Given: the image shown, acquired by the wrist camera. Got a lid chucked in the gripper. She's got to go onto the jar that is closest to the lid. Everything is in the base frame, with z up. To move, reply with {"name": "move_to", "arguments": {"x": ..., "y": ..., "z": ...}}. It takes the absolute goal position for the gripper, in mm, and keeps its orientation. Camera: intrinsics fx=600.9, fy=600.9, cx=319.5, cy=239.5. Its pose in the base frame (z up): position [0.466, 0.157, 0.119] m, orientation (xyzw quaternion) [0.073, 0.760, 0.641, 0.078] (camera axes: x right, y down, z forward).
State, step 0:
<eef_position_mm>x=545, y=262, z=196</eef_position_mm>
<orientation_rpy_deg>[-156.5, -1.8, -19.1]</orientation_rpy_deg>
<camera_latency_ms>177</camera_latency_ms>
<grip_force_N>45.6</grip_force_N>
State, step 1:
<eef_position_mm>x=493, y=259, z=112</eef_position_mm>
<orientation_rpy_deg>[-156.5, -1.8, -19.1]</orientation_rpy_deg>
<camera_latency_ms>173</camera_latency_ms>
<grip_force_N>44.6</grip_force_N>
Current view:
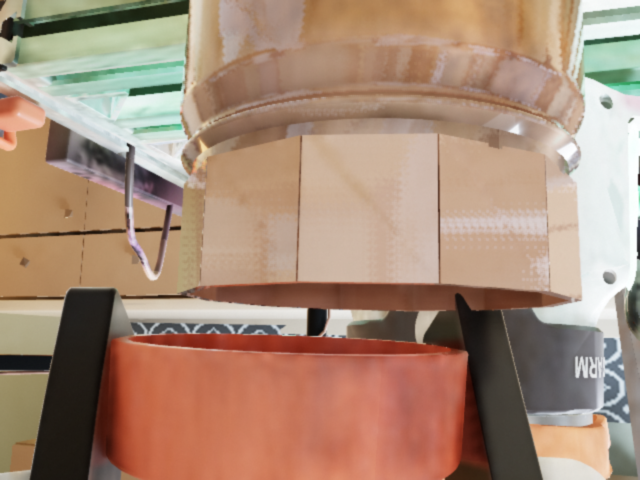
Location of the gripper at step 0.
x=545, y=262, z=196
